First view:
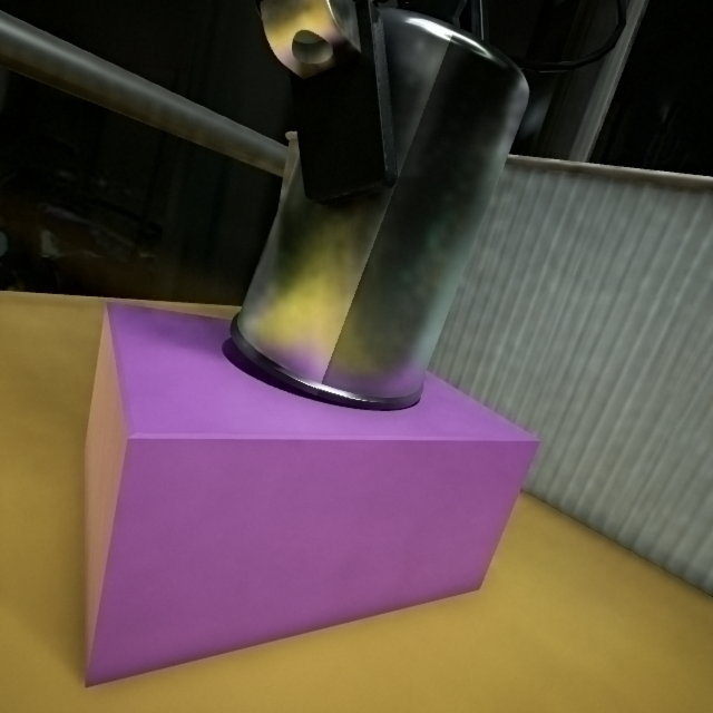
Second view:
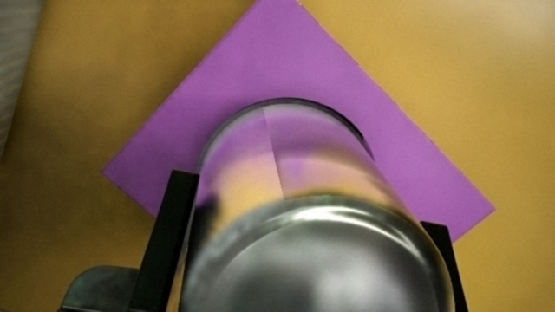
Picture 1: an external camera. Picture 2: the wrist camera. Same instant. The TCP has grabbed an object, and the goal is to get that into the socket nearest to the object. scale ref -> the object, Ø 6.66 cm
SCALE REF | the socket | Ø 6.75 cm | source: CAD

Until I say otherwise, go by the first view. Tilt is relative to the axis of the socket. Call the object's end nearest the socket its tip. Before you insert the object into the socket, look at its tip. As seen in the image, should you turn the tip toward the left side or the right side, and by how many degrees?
The right side, 5 degrees
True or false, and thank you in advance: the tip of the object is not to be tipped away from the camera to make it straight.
True
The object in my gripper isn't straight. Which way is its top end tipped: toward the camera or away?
Toward the camera.
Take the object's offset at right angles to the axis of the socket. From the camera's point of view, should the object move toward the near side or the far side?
Toward the near side.
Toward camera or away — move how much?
0.7 mm toward the camera.
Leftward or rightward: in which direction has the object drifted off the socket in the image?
Rightward
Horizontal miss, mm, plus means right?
0.6 mm
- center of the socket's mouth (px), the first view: (324, 366)
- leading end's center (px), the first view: (329, 353)
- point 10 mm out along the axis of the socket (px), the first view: (331, 338)
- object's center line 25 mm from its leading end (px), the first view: (355, 284)
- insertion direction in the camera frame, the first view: [-0.27, 0.93, 0.24]
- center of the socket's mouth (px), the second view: (287, 185)
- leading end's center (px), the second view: (285, 189)
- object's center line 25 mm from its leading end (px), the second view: (290, 211)
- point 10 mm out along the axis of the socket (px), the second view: (287, 195)
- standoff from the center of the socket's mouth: 4.7 mm
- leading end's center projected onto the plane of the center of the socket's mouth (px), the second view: (285, 184)
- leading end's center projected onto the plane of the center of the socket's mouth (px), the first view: (326, 366)
